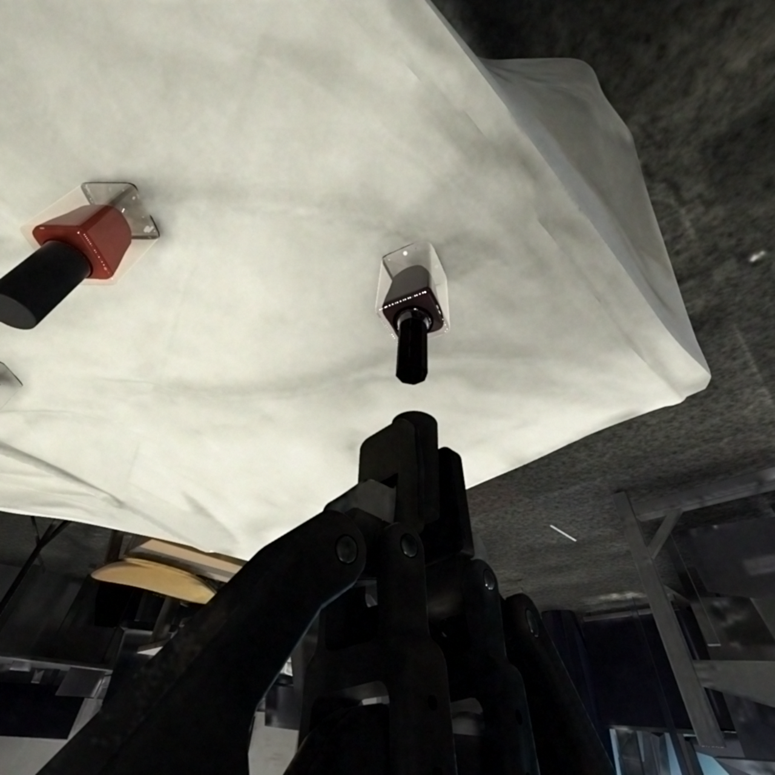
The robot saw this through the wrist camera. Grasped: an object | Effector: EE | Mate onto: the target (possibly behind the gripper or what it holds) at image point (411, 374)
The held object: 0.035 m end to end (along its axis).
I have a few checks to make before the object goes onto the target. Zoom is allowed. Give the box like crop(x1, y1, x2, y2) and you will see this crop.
crop(360, 320, 490, 450)
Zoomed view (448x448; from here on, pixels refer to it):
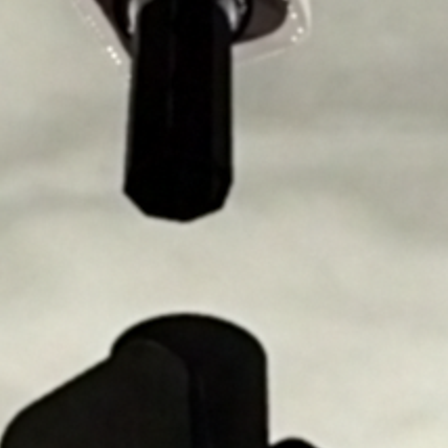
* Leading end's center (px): [188, 359]
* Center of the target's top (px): [177, 186]
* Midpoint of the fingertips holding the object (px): [178, 438]
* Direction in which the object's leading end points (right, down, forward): [0.07, -0.75, 0.66]
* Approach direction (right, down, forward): [0.06, -0.75, 0.66]
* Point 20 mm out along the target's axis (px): [173, 327]
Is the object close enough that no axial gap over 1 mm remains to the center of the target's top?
No
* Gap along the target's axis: 20.9 mm
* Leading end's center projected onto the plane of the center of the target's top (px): [190, 212]
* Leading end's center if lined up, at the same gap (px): [173, 334]
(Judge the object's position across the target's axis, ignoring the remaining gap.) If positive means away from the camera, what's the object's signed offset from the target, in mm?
+4.3 mm
